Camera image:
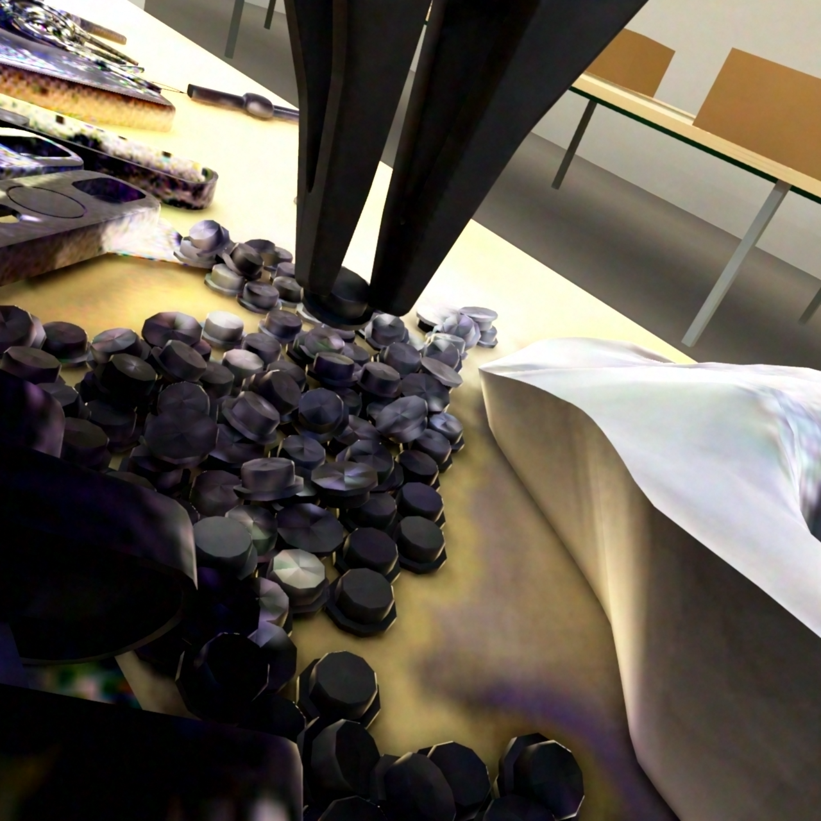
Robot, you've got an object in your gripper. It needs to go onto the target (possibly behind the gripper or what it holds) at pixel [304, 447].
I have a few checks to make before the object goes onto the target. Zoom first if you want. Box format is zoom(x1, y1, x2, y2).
zoom(90, 190, 440, 540)
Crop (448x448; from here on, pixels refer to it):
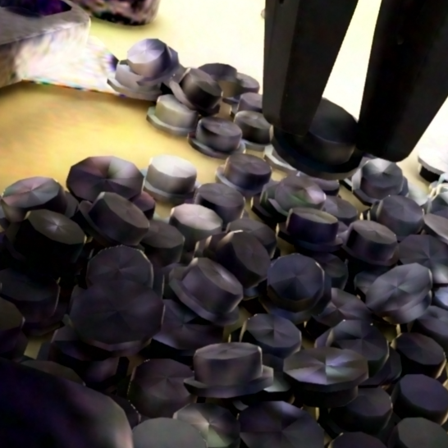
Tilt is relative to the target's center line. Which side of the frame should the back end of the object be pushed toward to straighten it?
Left
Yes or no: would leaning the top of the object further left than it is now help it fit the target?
yes
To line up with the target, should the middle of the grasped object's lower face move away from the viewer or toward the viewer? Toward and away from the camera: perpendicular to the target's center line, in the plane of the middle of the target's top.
Away
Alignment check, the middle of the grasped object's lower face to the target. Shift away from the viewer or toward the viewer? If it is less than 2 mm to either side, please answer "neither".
Away
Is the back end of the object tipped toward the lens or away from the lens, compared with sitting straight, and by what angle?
Toward the lens, 12°
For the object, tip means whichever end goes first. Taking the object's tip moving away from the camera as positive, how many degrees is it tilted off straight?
12°
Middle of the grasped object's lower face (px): [315, 147]
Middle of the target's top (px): [274, 329]
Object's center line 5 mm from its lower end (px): [327, 119]
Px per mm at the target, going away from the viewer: 3.5
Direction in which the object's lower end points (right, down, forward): [-0.41, 0.66, 0.63]
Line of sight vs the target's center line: 56°
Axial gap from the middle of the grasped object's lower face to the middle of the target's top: 35.2 mm
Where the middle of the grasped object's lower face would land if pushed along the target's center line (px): [251, 345]
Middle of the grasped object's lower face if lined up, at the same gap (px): [338, 137]
